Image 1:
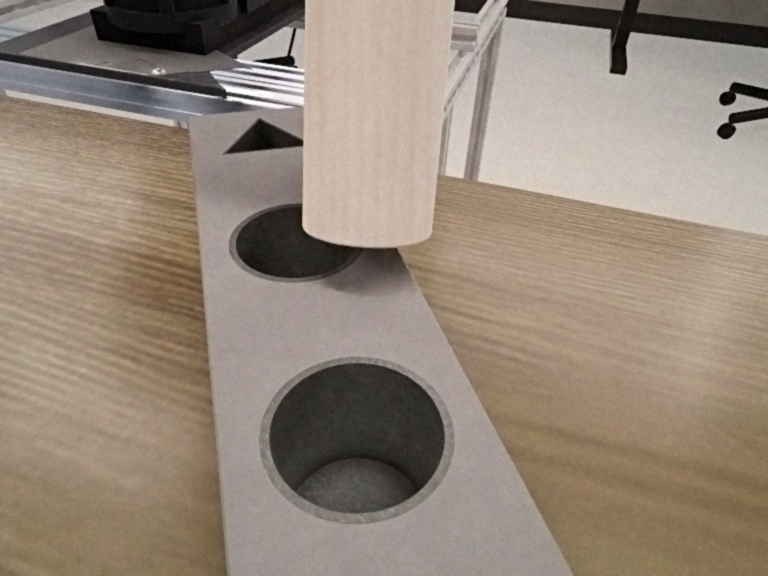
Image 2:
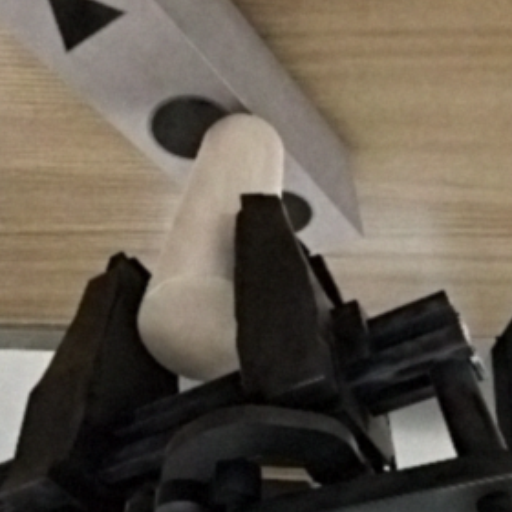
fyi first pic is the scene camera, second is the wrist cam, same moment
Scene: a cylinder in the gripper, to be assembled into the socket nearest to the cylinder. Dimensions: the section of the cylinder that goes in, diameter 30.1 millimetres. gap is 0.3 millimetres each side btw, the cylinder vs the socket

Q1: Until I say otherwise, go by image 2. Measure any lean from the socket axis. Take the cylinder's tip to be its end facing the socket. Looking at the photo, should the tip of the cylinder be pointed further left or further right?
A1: It should be pointed further left.
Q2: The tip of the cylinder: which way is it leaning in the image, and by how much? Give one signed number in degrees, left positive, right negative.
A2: -6°
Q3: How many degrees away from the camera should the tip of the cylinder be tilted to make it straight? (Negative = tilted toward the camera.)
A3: -19°
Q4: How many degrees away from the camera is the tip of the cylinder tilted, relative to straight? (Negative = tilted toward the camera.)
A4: 19°
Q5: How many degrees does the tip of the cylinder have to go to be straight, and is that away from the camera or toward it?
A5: 19°, toward the camera
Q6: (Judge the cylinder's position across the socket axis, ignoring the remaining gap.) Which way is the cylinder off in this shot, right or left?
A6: It's off to the right.
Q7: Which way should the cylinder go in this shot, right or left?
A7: It should go left.
